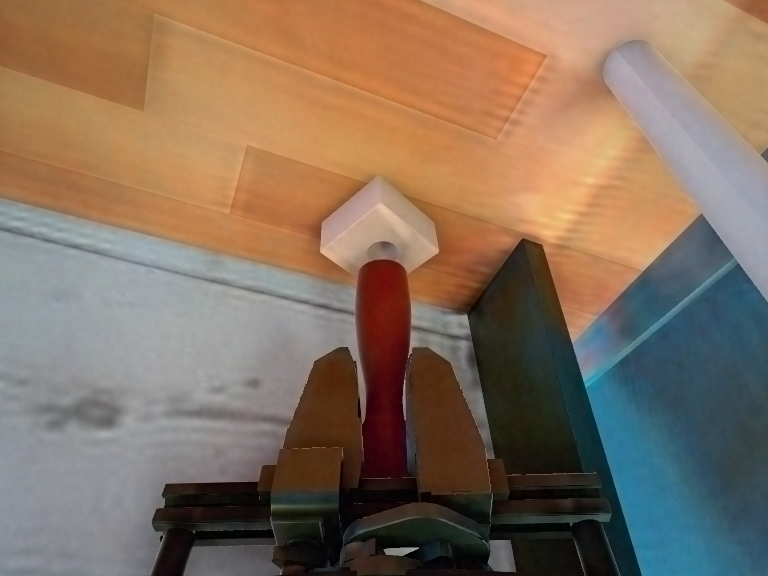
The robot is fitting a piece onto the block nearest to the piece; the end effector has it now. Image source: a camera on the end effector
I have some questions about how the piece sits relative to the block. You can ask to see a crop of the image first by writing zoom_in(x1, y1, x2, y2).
zoom_in(190, 130, 520, 460)
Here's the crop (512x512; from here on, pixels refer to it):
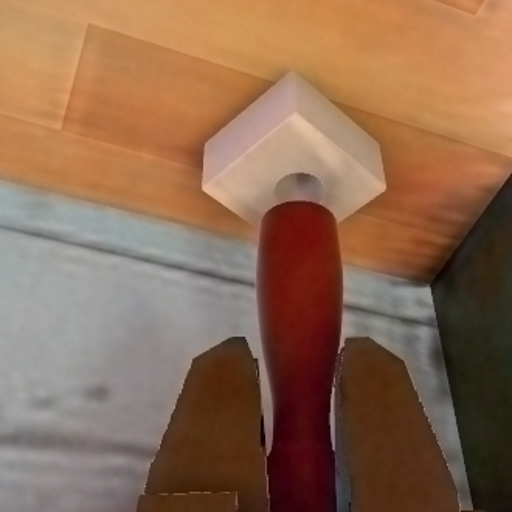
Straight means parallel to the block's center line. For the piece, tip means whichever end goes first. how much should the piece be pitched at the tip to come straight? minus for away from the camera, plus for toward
-7°
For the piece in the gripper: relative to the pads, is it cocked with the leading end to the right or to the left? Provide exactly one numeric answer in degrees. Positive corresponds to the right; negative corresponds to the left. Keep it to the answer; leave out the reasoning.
0
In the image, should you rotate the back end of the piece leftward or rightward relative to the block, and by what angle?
Rightward, 2°
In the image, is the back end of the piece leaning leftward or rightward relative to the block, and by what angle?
Leftward, 2°
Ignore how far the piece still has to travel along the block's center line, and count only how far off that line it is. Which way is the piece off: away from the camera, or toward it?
away
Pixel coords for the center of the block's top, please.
[294, 190]
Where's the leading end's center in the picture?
[298, 224]
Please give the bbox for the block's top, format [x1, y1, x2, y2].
[199, 112, 388, 256]
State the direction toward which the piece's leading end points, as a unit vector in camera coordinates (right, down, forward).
[-0.01, -0.79, 0.62]
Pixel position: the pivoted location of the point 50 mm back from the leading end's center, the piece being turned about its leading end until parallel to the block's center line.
[309, 418]
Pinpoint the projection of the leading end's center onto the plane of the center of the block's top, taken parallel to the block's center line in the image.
[297, 204]
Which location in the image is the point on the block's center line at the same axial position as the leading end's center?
[295, 210]
